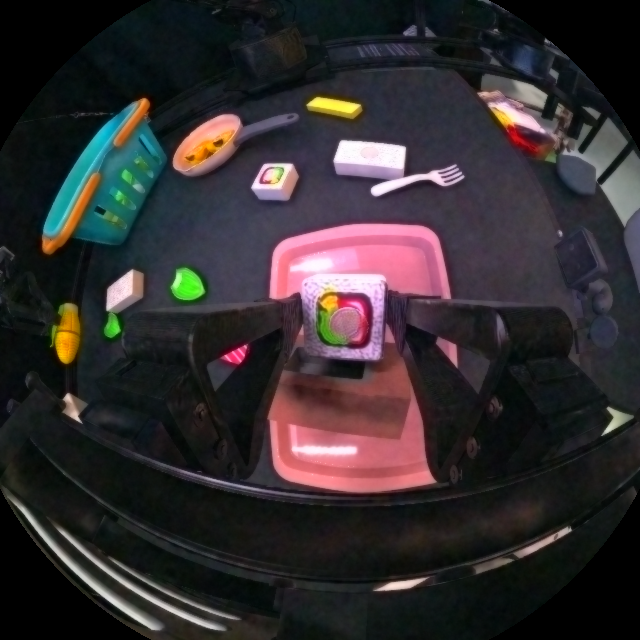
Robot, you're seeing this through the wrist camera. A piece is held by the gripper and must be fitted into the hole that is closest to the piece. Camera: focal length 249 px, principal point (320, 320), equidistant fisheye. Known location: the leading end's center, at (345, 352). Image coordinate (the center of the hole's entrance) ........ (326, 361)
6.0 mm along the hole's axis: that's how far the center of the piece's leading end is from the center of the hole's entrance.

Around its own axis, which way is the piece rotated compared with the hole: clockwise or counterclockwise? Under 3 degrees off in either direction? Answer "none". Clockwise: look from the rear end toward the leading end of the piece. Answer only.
none
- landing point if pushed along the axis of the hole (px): (345, 362)
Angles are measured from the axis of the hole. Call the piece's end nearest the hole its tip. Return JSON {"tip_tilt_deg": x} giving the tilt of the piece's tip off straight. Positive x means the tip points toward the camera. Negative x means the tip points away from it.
{"tip_tilt_deg": 8}
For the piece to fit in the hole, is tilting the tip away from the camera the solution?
Yes
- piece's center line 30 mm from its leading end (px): (346, 292)
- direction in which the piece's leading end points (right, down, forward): [0.01, 0.96, 0.27]
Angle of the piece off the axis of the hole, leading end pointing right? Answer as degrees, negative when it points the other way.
-1
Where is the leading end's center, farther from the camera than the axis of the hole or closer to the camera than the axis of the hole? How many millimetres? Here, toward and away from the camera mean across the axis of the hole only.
closer, 0.3 mm
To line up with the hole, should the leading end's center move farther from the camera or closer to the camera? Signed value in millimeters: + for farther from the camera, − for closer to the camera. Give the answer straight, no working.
0.3
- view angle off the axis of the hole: 56 degrees
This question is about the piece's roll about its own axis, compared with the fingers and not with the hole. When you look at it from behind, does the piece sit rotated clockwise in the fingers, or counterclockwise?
clockwise
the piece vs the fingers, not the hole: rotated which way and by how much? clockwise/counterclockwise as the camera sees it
clockwise, 7°
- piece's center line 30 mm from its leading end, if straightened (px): (346, 295)
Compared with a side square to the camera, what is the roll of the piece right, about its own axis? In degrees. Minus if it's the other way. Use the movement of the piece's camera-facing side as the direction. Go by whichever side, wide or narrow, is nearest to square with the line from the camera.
-6
